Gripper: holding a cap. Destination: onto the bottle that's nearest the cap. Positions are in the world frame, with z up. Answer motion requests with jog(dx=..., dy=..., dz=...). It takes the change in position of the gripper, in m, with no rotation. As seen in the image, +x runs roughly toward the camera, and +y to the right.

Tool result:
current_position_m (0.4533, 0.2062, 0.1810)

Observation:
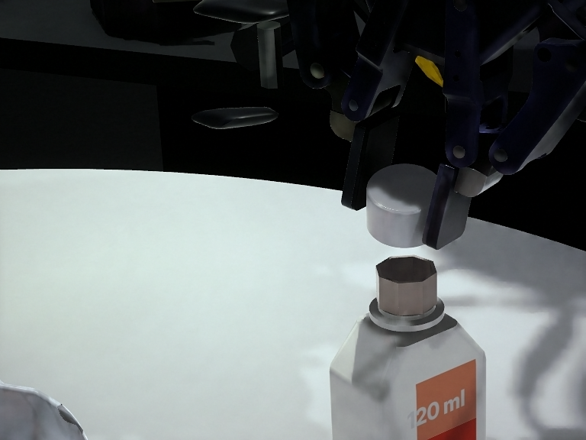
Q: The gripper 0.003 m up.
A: jog(dx=0.0000, dy=0.0000, dz=0.0030)
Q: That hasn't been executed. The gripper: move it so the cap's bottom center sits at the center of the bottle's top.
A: jog(dx=0.0004, dy=0.0002, dz=-0.0206)
